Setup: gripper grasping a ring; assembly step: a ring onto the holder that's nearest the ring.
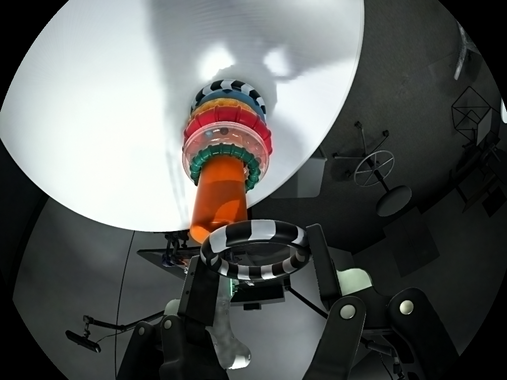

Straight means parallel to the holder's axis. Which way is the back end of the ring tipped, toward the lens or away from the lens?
Toward the lens

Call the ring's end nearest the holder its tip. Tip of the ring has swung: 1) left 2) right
2

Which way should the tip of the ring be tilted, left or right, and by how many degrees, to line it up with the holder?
Left, 2 degrees

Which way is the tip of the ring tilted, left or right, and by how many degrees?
Right, 2 degrees

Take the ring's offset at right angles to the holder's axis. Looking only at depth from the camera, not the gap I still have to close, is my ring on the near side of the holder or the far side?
It's on the near side.

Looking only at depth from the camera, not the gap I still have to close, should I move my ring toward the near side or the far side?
Toward the far side.

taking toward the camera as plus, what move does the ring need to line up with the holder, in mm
-18.6 mm

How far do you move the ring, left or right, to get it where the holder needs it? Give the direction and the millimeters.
22.6 mm left

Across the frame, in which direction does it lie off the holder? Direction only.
right
